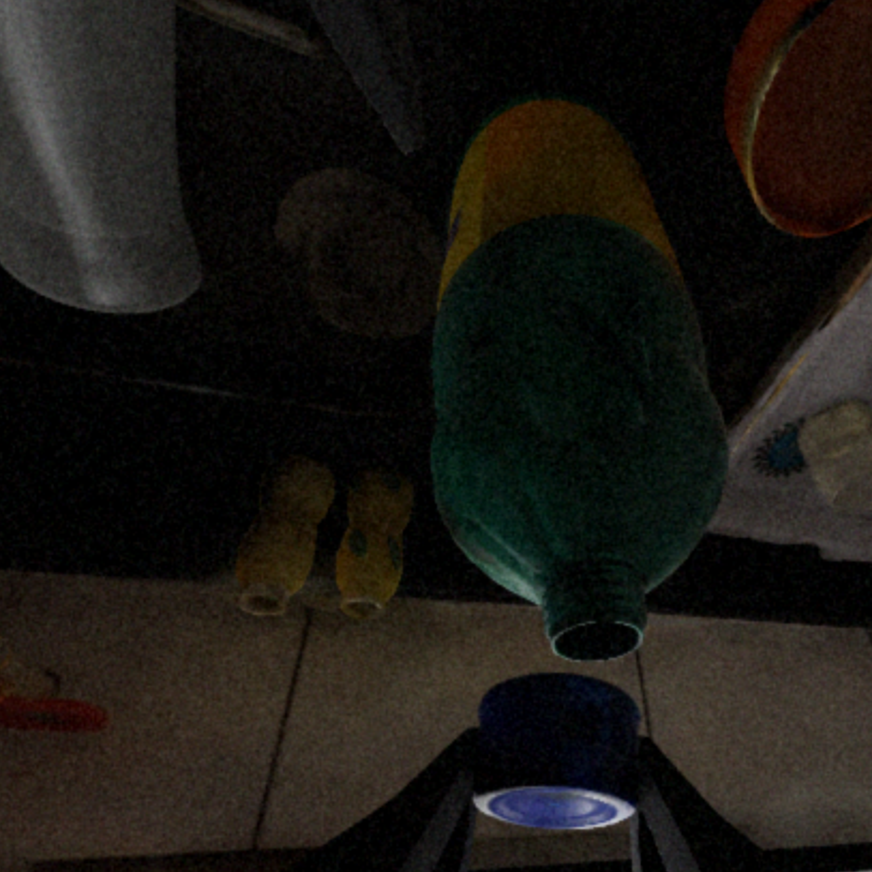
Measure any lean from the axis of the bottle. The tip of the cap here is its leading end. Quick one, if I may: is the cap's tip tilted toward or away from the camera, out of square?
Away
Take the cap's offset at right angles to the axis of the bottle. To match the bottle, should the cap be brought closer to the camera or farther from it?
Farther
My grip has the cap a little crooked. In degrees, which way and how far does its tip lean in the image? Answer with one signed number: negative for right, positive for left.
-6°
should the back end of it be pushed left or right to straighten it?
right
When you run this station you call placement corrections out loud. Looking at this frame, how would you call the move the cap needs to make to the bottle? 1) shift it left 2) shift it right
2
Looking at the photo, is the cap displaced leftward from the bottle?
Yes
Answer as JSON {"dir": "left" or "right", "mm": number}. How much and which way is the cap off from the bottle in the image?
{"dir": "left", "mm": 10.7}
